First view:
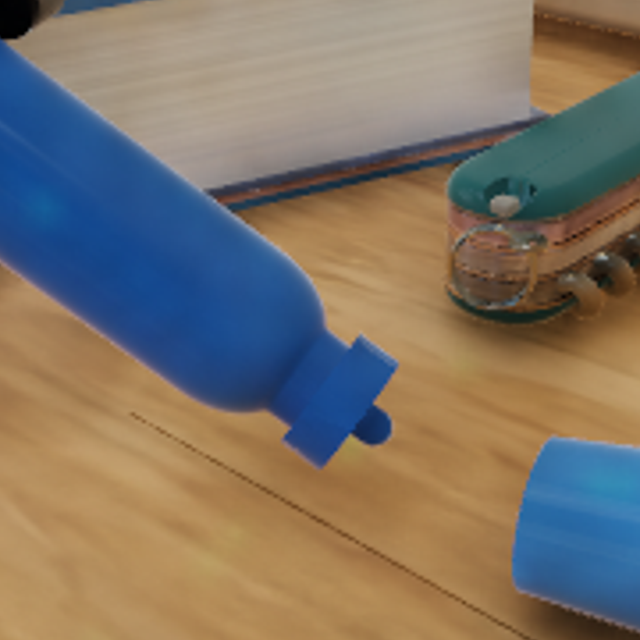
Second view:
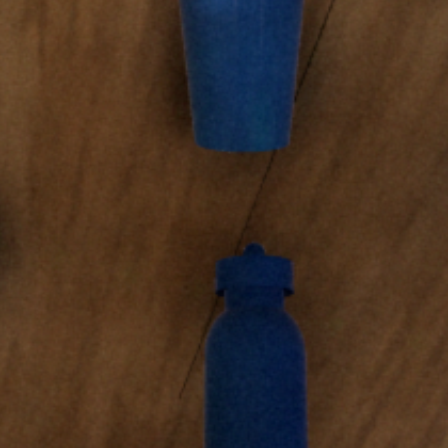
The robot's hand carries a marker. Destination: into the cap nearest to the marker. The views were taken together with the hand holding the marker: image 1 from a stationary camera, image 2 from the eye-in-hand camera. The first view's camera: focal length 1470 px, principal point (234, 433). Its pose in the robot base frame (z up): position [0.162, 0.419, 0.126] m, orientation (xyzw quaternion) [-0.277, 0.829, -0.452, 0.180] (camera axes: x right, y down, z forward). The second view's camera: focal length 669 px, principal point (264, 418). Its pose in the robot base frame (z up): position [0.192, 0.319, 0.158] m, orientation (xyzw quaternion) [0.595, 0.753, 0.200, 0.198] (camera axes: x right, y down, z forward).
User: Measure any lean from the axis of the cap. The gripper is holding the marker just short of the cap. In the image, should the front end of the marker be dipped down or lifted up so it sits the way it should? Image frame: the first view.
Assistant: up
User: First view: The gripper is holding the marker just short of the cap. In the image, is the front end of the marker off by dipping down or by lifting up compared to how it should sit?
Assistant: down
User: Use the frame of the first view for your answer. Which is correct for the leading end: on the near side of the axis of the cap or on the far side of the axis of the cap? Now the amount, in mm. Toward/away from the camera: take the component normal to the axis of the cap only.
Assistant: Near side, 6 mm
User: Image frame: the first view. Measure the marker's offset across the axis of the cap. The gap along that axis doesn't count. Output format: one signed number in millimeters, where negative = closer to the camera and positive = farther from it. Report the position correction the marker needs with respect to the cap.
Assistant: 6
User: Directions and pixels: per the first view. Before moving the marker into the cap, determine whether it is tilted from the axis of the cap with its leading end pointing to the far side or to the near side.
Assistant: Far side
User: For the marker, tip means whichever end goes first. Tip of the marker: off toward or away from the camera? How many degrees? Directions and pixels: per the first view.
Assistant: Away, 22°
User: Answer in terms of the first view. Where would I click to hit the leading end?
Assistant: (389, 438)
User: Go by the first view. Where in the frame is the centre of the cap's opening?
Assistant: (535, 514)
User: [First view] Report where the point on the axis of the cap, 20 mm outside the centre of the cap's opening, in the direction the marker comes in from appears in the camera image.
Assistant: (343, 469)
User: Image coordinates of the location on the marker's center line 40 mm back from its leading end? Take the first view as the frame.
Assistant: (56, 193)
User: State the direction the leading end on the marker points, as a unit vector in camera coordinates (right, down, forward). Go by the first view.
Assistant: [0.80, 0.59, -0.02]
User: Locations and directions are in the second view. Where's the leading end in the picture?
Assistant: (254, 242)
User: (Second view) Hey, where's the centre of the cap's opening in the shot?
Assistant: (242, 143)
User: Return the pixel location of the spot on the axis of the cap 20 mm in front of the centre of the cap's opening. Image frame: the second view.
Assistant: (243, 263)
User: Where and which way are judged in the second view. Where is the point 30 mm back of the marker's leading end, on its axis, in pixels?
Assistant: (256, 425)
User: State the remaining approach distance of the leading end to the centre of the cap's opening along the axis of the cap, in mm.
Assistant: 14 mm
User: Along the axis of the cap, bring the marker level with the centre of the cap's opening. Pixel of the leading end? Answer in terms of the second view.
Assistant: (254, 151)
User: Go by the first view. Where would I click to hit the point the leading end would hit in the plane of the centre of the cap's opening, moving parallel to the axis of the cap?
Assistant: (532, 469)
